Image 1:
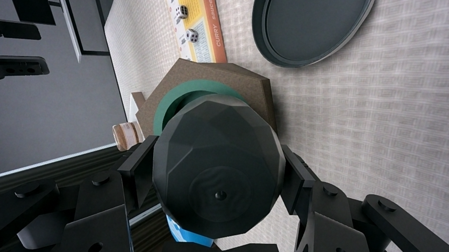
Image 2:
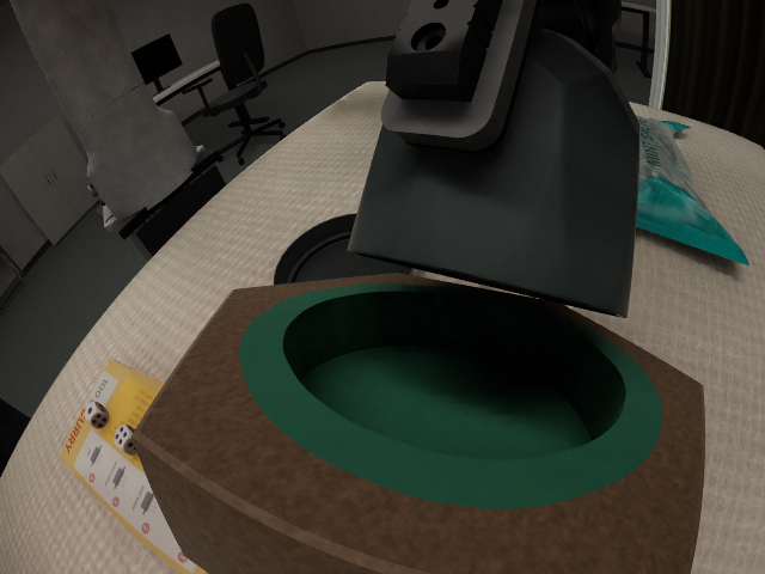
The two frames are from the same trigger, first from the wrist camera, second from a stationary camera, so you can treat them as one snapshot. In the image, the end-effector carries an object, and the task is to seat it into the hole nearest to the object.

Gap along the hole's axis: 11 mm
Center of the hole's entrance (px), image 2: [460, 340]
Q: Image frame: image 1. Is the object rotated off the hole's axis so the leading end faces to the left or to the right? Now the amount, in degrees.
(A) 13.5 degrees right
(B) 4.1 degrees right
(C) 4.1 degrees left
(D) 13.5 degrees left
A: D
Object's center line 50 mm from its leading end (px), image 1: [219, 174]
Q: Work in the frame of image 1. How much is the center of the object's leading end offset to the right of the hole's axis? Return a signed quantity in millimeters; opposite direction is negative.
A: 15
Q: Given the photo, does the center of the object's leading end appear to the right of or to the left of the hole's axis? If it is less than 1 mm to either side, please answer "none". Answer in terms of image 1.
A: Right
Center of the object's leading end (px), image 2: [487, 284]
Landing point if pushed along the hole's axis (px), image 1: [220, 136]
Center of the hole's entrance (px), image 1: [203, 135]
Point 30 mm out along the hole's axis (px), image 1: [190, 149]
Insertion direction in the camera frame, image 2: [-0.10, 0.96, 0.26]
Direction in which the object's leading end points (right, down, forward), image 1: [-0.06, -0.25, 0.97]
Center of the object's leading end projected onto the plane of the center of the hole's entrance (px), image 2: [480, 323]
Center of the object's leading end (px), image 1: [217, 140]
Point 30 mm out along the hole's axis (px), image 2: [481, 209]
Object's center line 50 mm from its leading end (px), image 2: [518, 113]
